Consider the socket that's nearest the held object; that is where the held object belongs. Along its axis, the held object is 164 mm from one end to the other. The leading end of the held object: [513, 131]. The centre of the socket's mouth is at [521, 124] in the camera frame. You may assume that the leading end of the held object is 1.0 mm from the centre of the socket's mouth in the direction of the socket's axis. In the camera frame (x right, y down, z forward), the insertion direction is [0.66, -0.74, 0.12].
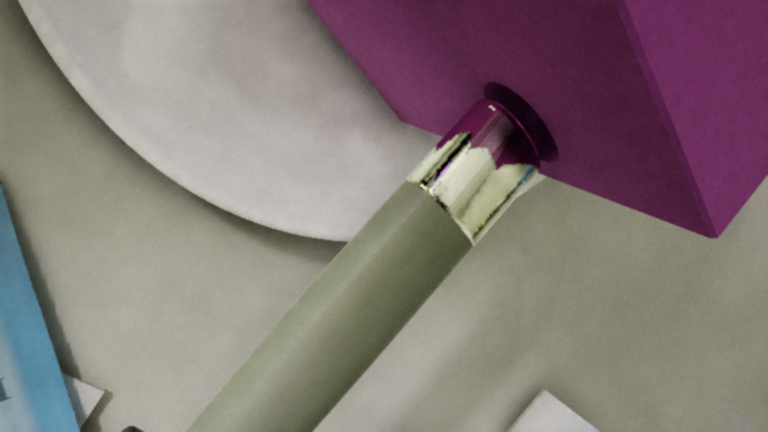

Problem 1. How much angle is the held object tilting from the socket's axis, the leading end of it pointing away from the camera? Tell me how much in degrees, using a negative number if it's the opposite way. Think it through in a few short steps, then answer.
If it were straight, the held object would be seen about 69° from end-on
It's seen about 70° from end-on
Its tail end leans 70 - 69 = 1° farther from the camera, so its leading end points closer to the camera
Final answer: -1
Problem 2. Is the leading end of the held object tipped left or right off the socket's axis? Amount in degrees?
Right, 1 degree
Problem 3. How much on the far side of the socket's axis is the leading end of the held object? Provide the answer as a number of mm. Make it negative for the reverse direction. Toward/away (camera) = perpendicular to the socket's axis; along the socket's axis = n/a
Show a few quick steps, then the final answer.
Leading end at [513, 131], socket at [521, 124]
Gap along the axis ≈ 1.0 mm
Pushed straight in, it lands at [517, 126]
Its miss has a component of 4.4 px farther from the camera
Scale that way ≈ 2.52 px/mm
Offset = 4.4 / 2.52 = 1.7 mm
Final answer: +1.7
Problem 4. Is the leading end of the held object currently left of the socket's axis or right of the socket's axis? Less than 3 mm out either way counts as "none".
none
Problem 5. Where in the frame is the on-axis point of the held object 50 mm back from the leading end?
[285, 385]
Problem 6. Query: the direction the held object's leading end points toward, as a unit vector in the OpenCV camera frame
[0.67, -0.74, 0.10]
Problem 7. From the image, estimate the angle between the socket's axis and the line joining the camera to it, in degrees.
68 degrees
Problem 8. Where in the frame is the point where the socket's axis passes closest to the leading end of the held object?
[516, 129]
